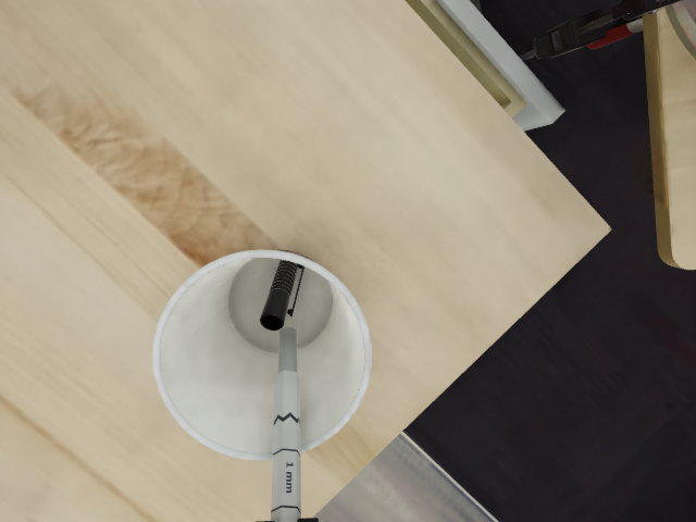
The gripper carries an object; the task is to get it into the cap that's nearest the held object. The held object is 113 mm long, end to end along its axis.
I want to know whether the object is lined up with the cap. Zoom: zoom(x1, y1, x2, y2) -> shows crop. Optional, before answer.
zoom(230, 300, 340, 410)
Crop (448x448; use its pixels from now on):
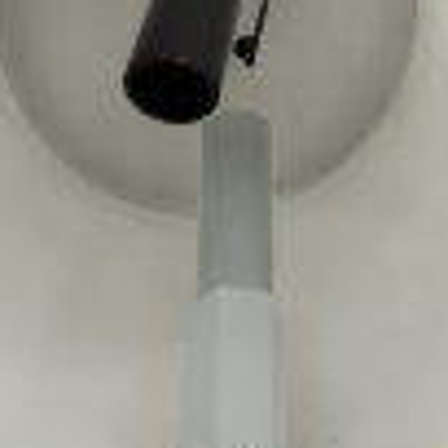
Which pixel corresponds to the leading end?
(236, 135)
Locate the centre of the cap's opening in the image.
(170, 91)
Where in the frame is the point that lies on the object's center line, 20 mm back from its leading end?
(235, 267)
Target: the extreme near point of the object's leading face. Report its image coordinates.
(243, 110)
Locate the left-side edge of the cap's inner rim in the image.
(130, 80)
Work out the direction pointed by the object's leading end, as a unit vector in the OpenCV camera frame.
[-0.08, -0.65, 0.76]
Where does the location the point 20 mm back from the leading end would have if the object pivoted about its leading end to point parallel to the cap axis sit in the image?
(204, 266)
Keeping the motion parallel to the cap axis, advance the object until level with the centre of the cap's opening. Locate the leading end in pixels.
(246, 97)
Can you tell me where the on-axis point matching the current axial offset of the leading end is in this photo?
(160, 128)
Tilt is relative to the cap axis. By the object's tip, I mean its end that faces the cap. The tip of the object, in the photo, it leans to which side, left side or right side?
left
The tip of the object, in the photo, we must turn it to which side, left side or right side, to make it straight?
right
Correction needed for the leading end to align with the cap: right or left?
left
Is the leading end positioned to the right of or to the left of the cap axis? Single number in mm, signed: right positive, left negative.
9.2
